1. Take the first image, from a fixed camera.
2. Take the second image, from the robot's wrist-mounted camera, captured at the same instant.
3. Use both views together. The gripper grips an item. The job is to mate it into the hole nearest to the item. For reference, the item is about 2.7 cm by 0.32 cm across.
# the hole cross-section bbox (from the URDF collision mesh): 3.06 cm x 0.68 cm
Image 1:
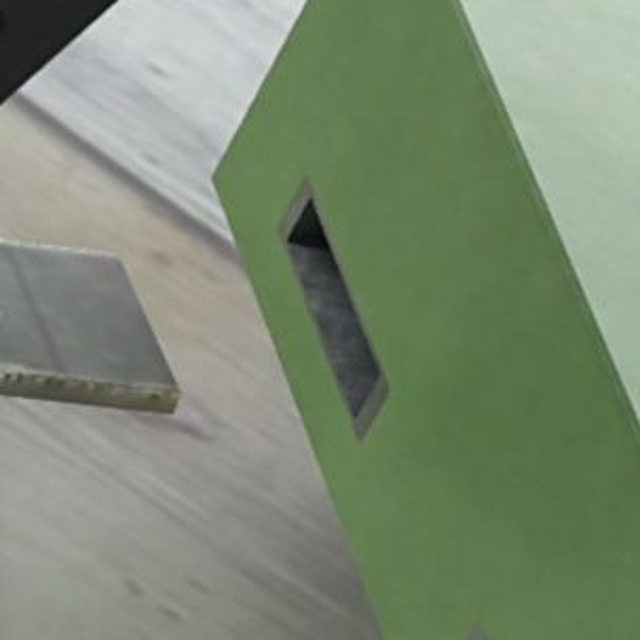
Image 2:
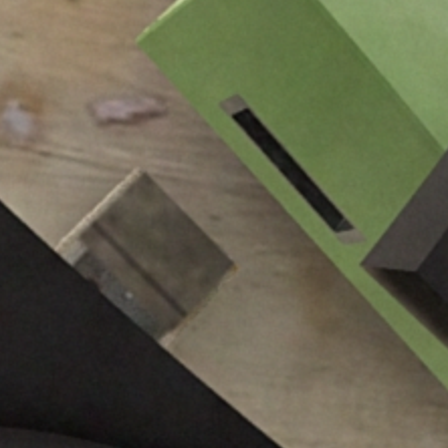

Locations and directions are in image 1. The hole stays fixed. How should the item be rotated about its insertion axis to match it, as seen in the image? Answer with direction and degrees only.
clockwise 5.7 degrees

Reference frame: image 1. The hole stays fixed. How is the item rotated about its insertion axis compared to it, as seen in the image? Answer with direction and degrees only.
counterclockwise 5.7 degrees

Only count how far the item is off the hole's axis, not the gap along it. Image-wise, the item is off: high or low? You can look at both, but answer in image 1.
Low

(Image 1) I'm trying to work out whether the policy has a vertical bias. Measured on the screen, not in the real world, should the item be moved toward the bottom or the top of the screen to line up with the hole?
Top

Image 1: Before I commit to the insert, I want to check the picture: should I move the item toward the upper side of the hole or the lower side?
Move it toward the upper side in the picture.

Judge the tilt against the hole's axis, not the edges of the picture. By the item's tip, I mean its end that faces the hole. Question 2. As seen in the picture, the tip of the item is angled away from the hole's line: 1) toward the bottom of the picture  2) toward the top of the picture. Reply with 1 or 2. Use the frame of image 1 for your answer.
2

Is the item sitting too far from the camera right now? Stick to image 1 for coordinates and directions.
Yes

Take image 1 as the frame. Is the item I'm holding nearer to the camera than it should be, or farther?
It's farther than it should be.

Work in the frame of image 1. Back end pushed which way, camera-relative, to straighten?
Toward the camera.

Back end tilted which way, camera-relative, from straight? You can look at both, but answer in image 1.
Away from the camera.

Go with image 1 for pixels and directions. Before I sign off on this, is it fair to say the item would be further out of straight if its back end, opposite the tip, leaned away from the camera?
Yes
